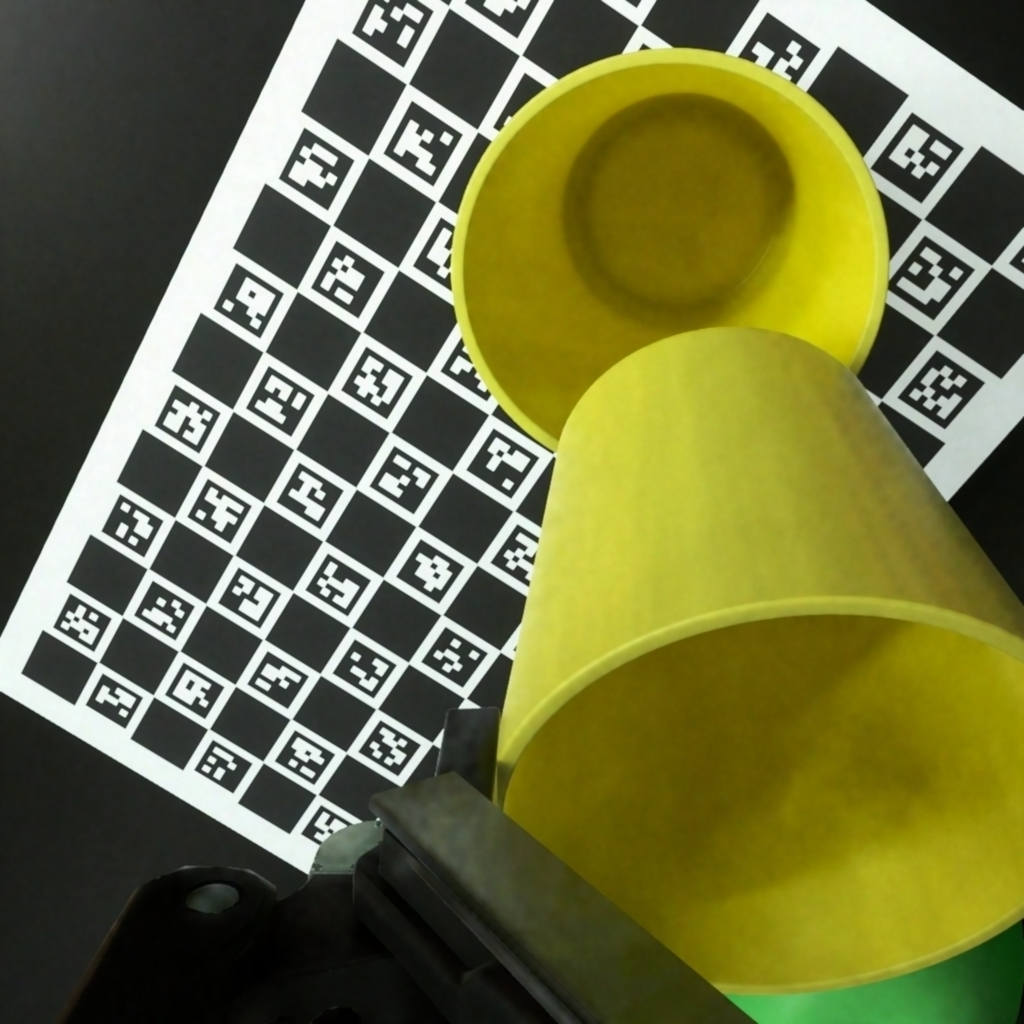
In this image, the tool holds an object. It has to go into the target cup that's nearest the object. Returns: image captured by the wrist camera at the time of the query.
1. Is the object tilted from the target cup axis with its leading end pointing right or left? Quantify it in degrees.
Left, 8°
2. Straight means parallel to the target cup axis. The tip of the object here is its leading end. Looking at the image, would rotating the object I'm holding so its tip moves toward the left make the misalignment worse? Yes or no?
Yes
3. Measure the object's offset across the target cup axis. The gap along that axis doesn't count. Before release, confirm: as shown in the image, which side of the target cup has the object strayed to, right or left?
Right
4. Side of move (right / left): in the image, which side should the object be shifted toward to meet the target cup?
Left
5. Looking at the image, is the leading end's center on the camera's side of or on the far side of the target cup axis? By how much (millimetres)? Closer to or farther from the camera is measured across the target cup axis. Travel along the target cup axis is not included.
Far side, 30 mm
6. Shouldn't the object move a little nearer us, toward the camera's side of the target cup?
Yes
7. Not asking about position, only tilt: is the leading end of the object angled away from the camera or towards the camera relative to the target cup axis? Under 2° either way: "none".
Towards
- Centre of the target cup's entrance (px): [663, 281]
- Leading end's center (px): [715, 463]
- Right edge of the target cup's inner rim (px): [874, 293]
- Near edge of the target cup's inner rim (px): [679, 62]
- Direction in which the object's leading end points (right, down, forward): [0.02, -0.61, 0.79]
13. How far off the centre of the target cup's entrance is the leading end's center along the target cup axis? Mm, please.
Can't tell exactly when looking along the axis: about 0 to 20 mm. A look from the side would help.
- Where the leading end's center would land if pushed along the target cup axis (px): [716, 445]
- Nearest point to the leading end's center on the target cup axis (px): [660, 293]
